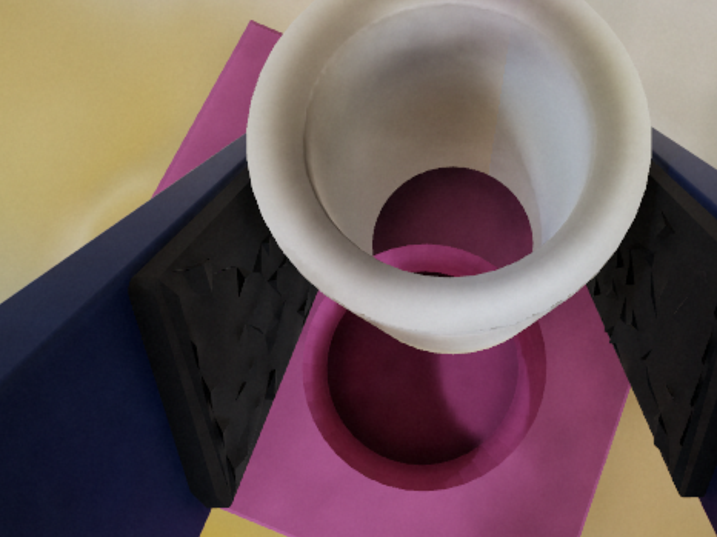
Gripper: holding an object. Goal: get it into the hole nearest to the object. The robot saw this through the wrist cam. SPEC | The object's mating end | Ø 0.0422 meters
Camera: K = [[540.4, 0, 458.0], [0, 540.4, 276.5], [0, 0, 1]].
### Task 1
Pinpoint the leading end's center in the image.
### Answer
(452, 242)
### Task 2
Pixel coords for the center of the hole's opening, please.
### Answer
(426, 362)
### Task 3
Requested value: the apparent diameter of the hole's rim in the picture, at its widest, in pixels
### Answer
248
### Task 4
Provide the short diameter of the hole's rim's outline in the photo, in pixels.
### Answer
243
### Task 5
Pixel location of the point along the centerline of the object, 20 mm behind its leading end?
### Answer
(451, 210)
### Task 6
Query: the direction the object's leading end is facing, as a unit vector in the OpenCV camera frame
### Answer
[0.00, 0.19, 0.98]
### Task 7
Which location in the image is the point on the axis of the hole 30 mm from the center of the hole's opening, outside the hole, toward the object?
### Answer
(431, 358)
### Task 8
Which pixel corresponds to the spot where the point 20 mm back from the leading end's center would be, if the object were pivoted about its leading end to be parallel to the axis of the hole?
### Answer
(461, 211)
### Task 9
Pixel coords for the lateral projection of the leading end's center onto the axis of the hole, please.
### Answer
(427, 362)
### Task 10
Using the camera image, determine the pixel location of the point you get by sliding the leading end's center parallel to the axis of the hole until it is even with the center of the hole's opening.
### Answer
(451, 246)
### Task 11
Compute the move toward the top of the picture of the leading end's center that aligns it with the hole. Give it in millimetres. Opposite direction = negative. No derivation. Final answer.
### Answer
-23
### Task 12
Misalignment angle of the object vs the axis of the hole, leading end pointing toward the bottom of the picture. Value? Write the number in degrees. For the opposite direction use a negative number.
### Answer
1
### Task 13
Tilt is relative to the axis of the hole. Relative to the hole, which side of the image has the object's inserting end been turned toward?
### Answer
Right
